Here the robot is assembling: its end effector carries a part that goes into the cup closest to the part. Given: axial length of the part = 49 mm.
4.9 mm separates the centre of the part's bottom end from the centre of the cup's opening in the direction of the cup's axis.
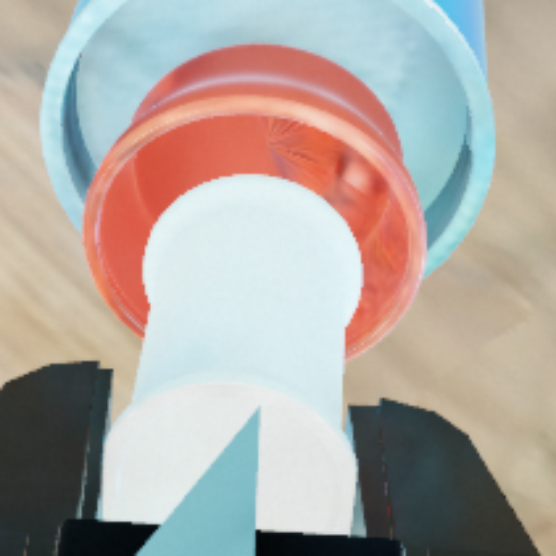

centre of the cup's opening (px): [252, 249]
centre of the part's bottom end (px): [252, 269]
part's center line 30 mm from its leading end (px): [238, 396]
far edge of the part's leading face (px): [240, 360]
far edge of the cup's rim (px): [236, 369]
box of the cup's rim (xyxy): [97, 115, 410, 370]
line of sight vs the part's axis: 30°
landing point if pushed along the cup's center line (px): [255, 248]

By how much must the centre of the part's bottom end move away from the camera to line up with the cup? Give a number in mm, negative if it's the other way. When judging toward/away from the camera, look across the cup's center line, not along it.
+0.2

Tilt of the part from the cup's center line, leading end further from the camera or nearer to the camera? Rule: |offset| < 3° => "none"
further

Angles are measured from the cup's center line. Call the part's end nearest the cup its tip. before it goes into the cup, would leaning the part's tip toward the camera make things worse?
no

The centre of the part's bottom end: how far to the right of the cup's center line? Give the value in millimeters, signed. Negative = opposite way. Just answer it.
+0.5
